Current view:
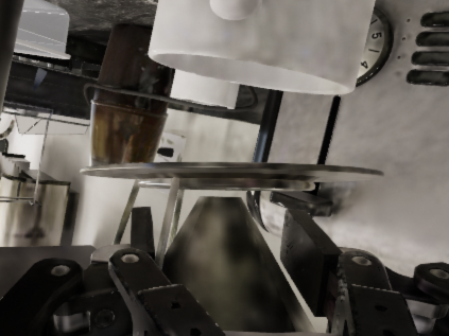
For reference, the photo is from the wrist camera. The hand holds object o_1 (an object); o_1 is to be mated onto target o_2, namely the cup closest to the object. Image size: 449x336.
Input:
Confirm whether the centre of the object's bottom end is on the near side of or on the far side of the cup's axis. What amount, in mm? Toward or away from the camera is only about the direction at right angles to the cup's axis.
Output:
Unclear from this view: probably between 24.0 mm to the near side and 8.0 mm to the near side. A closer look or another angle would help.
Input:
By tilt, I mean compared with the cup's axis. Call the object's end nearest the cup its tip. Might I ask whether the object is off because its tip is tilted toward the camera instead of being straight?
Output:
No
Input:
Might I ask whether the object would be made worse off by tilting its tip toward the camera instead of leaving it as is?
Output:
No
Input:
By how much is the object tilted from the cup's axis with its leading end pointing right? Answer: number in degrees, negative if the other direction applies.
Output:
-12
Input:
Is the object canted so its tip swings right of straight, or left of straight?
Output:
Left
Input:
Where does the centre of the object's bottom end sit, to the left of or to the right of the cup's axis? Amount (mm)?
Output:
0.6 mm left
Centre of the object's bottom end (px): [223, 172]
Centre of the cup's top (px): [246, 75]
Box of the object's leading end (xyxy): [80, 161, 383, 178]
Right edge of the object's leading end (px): [375, 174]
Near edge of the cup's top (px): [249, 61]
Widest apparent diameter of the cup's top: 209 px
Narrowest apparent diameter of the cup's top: 24 px
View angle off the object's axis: 87°
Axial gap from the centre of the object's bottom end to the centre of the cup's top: 36.9 mm
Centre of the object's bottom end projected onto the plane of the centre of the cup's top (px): [246, 68]
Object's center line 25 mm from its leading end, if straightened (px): [209, 240]
